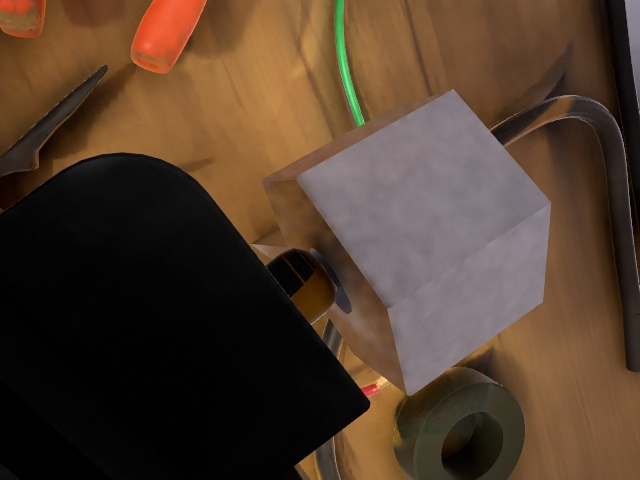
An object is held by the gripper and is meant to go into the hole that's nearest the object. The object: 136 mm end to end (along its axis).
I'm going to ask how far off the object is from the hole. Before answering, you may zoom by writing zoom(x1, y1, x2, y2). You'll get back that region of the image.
zoom(230, 160, 420, 350)
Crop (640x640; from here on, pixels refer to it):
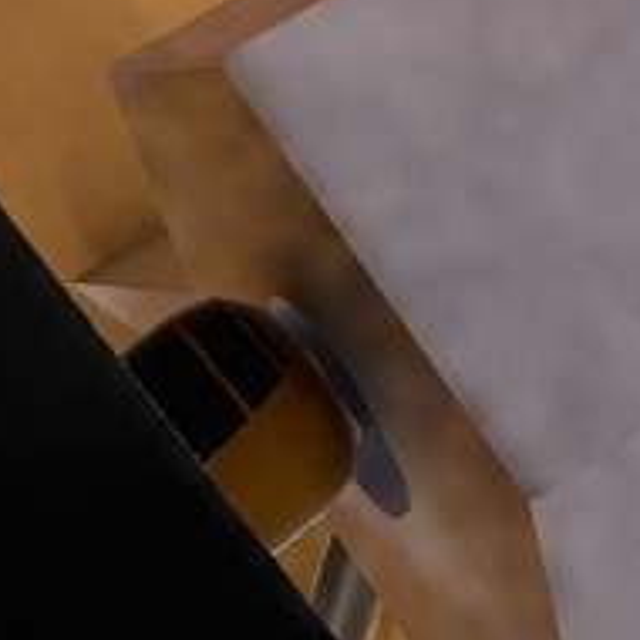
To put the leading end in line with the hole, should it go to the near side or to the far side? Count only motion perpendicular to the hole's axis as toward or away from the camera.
far side
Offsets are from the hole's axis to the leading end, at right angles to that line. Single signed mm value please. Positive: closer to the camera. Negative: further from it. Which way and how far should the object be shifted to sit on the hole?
-5.0
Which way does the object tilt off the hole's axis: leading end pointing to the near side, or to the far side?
near side
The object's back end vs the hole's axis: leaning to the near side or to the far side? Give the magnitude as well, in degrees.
far side, 8 degrees
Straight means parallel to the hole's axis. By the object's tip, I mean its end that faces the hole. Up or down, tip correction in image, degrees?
Down 7°
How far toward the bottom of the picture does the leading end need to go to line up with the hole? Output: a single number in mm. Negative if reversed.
+3.2
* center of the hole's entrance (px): (335, 409)
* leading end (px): (316, 361)
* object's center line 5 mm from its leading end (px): (253, 411)
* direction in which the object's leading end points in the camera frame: [0.78, -0.61, 0.11]
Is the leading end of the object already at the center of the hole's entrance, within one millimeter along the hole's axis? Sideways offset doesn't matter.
yes
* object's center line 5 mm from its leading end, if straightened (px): (249, 403)
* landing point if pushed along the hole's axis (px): (324, 357)
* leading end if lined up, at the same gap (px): (328, 413)
